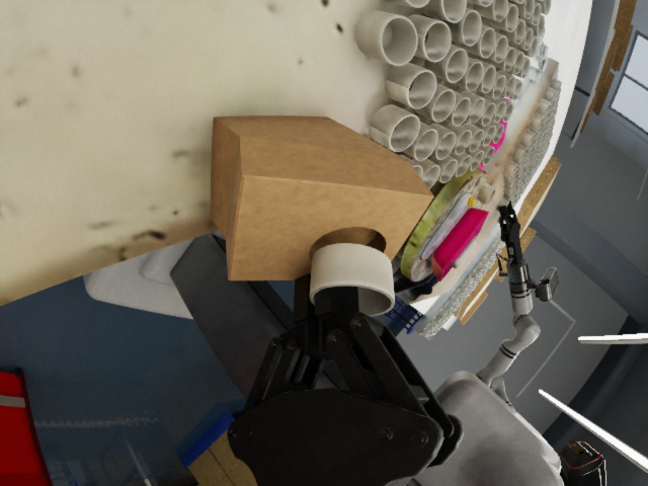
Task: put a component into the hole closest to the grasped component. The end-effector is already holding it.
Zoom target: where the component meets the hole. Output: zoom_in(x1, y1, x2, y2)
zoom_in(250, 160, 410, 320)
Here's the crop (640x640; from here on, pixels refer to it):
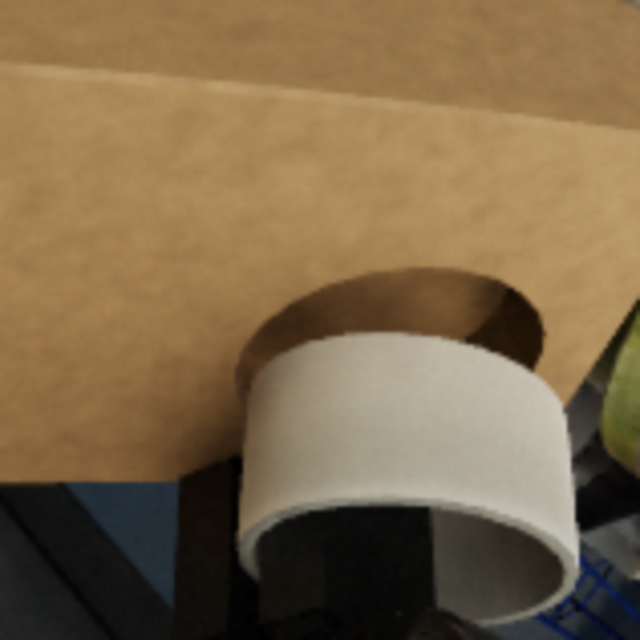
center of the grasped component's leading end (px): (410, 415)
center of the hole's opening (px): (395, 364)
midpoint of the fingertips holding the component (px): (303, 453)
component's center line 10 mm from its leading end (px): (411, 499)
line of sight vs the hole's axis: 54°
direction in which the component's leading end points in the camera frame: [0.04, -0.80, 0.60]
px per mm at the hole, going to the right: 9.5
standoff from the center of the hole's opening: 6 mm
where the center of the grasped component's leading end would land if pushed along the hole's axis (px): (395, 375)
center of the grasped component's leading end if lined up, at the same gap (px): (411, 405)

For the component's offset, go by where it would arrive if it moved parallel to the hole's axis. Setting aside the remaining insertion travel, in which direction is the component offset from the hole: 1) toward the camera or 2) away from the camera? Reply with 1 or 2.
2

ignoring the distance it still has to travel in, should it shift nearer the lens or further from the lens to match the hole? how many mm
nearer the lens, 2 mm

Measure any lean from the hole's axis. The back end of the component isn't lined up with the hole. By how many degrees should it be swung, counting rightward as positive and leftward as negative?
+16°

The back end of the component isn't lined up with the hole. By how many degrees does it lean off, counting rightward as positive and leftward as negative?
-16°
